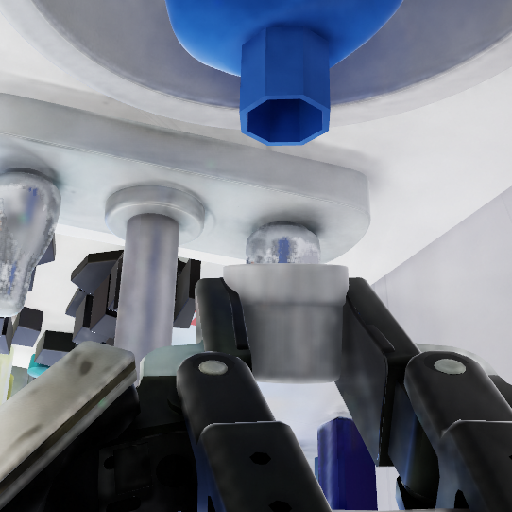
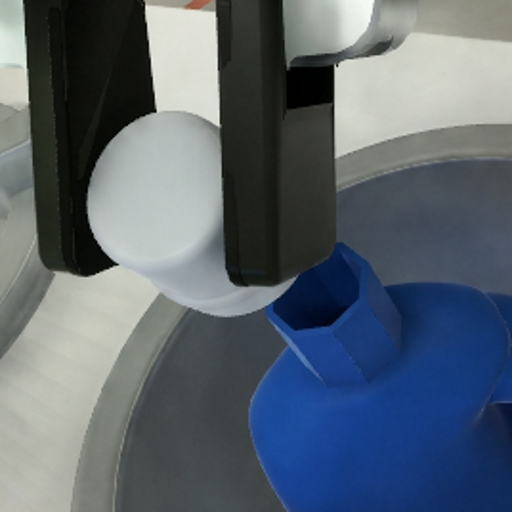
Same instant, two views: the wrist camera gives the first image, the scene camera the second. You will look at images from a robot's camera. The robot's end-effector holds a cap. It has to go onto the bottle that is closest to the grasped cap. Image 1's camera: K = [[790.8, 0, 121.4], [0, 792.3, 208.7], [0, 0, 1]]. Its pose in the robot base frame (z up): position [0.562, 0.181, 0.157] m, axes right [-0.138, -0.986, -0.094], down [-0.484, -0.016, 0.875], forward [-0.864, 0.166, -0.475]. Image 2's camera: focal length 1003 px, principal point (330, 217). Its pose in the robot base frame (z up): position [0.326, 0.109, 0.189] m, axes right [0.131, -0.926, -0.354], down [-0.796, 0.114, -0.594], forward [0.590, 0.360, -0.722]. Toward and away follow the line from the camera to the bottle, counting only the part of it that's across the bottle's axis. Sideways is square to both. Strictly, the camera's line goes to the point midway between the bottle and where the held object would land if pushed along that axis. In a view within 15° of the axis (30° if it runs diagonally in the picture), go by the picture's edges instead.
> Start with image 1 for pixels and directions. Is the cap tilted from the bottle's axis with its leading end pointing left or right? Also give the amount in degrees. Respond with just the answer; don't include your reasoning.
0°
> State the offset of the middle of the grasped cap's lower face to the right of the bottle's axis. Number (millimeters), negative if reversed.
-0.1
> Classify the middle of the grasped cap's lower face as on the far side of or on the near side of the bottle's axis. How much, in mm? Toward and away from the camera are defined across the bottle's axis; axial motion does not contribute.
Far side, 9.3 mm
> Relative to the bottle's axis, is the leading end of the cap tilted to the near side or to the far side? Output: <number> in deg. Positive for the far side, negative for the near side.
-22
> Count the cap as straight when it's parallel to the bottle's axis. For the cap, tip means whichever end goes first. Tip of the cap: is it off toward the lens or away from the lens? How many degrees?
Toward the lens, 22°
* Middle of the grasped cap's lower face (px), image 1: (284, 266)
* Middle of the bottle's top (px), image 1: (284, 122)
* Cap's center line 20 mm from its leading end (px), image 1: (285, 364)
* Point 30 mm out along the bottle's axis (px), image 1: (285, 247)
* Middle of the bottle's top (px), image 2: (316, 288)
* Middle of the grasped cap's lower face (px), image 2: (235, 231)
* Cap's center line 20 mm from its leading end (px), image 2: (167, 193)
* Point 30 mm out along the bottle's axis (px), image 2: (244, 181)
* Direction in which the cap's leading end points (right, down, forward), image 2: [0.36, 0.25, 0.90]
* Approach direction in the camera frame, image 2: [0.35, 0.59, 0.72]
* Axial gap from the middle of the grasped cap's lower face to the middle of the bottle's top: 29.8 mm
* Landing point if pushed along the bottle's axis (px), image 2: (310, 334)
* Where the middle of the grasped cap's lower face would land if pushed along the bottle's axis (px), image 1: (284, 145)
